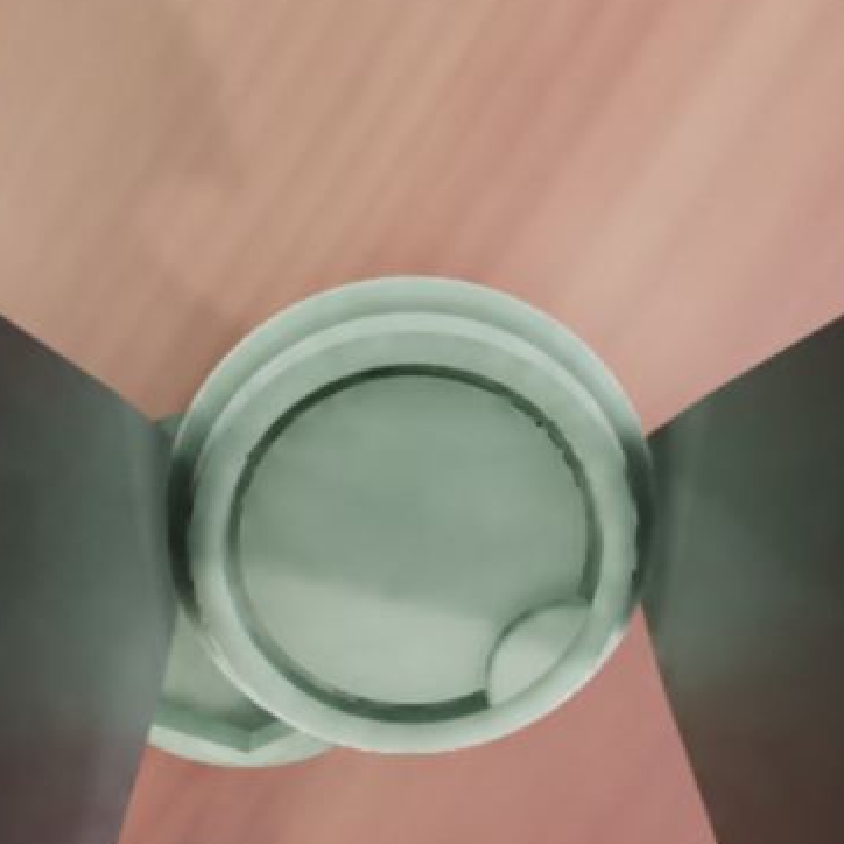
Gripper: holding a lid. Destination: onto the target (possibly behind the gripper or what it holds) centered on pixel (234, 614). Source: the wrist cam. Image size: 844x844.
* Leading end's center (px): [411, 519]
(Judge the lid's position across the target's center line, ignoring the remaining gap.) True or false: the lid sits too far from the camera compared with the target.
False
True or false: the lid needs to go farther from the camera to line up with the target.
True
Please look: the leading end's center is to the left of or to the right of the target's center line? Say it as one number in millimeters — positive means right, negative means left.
13
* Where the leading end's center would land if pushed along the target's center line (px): [410, 464]
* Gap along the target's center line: 14 mm
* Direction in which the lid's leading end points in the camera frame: [-0.03, -0.26, 0.97]
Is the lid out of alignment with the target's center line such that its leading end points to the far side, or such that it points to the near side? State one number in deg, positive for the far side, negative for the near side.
2
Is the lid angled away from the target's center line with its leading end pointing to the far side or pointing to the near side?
Far side
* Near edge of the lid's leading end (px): [461, 279]
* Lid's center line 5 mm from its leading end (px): [412, 541]
